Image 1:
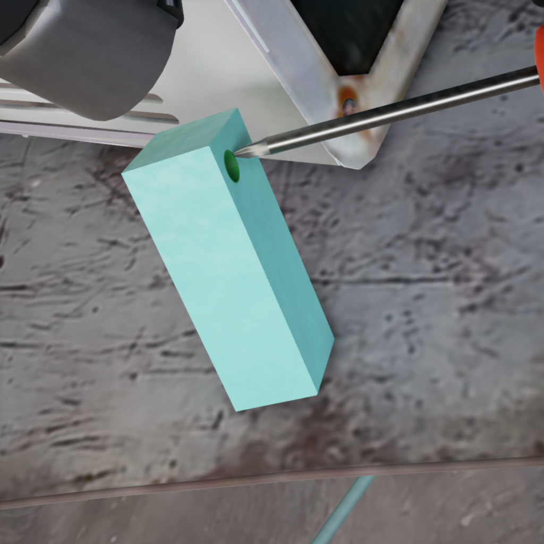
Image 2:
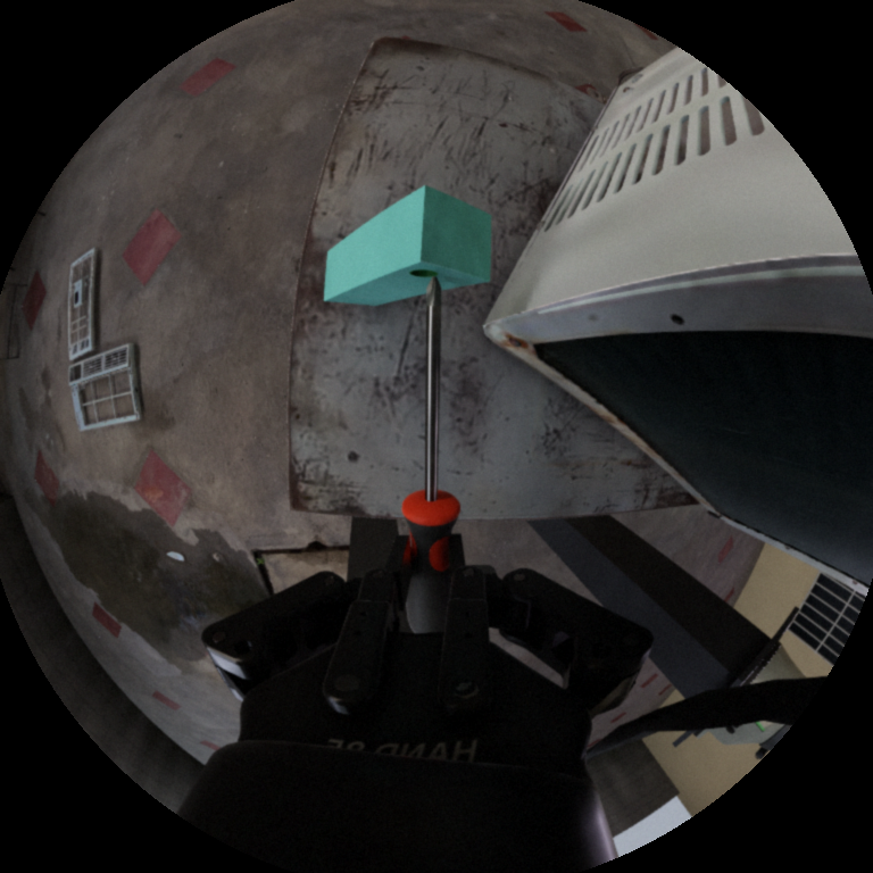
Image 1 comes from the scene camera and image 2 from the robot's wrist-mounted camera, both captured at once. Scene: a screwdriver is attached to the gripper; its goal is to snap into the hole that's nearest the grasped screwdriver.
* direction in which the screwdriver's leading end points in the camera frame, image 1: [-0.94, 0.22, 0.26]
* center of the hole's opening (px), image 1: (231, 166)
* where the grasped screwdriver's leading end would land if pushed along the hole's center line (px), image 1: (231, 155)
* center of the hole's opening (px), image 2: (423, 273)
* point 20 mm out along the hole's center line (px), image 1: (288, 149)
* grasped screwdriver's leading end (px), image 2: (434, 276)
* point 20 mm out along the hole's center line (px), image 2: (421, 322)
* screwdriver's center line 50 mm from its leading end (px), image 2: (432, 400)
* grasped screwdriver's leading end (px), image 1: (234, 154)
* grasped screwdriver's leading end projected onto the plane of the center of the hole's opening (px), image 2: (434, 274)

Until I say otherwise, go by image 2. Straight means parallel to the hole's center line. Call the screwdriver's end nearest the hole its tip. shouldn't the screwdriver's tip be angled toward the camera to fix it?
no

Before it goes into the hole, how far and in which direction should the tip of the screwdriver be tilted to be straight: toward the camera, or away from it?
6° away from the camera

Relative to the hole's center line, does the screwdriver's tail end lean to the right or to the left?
right

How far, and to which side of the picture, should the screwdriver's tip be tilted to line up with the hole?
2° to the right

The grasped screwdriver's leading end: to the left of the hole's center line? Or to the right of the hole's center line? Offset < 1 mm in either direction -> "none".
right

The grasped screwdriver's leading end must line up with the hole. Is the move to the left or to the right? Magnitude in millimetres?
left, 4.2 mm
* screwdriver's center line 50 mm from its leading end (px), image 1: (385, 115)
